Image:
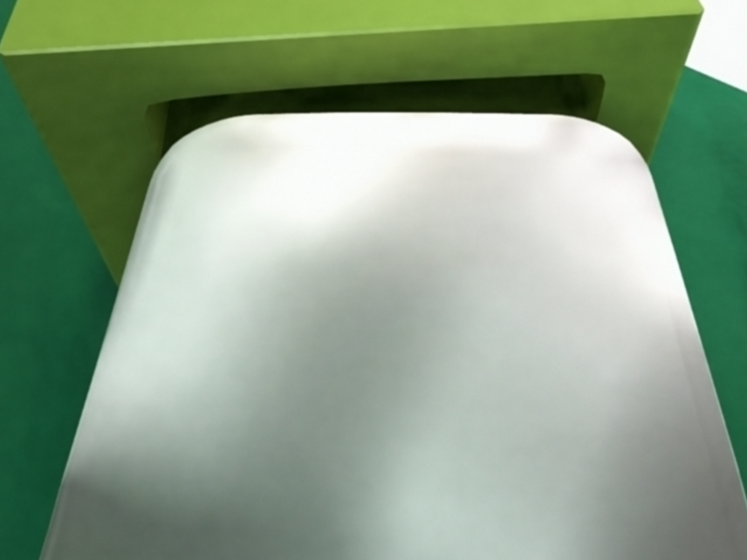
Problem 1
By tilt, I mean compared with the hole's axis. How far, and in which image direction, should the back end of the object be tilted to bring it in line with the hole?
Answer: 6° to the right

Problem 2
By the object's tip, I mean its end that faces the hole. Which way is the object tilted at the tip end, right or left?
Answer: Right

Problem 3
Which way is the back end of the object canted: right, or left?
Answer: It's canted left.

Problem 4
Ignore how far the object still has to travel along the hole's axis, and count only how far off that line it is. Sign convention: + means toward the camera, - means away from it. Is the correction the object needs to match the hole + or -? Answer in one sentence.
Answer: The correction is -.

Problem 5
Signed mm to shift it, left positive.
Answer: 3.1 mm

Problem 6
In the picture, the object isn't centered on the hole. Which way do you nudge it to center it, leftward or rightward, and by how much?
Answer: Leftward, 3.1 mm
